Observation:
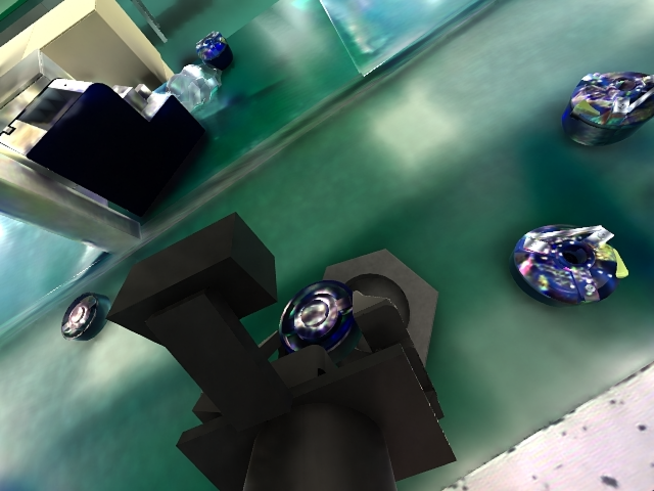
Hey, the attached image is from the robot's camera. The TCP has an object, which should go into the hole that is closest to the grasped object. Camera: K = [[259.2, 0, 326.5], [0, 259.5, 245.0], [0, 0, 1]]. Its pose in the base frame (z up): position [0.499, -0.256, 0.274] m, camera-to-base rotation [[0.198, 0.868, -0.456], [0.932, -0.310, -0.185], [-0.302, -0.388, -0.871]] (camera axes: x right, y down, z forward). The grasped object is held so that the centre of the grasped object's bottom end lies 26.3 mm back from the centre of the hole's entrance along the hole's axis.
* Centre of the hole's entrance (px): (369, 310)
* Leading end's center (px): (326, 326)
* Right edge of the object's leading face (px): (365, 321)
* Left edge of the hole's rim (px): (332, 312)
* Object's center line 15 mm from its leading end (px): (318, 317)
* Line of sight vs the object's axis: 38°
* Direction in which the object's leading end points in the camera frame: [0.41, 0.67, 0.61]
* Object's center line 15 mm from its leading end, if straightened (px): (320, 324)
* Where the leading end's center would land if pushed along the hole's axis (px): (335, 329)
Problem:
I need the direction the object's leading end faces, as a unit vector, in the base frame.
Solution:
[0.39, 0.06, -0.92]
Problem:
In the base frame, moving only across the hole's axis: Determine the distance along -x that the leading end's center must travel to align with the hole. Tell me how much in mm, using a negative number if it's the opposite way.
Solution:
8
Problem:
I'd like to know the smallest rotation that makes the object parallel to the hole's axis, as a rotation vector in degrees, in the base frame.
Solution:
[-4, 23, 0]
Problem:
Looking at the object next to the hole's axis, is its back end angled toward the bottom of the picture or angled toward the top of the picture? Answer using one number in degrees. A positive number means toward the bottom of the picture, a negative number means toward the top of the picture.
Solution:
-21
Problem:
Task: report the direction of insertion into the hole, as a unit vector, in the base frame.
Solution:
[0.00, 0.00, -1.00]
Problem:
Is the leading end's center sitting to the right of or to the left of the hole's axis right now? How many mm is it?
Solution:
31 mm left
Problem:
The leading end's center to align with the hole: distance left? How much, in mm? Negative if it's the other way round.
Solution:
-31
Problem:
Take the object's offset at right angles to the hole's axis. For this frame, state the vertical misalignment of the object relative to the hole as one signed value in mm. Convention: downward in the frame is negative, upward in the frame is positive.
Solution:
-15 mm
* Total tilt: 23°
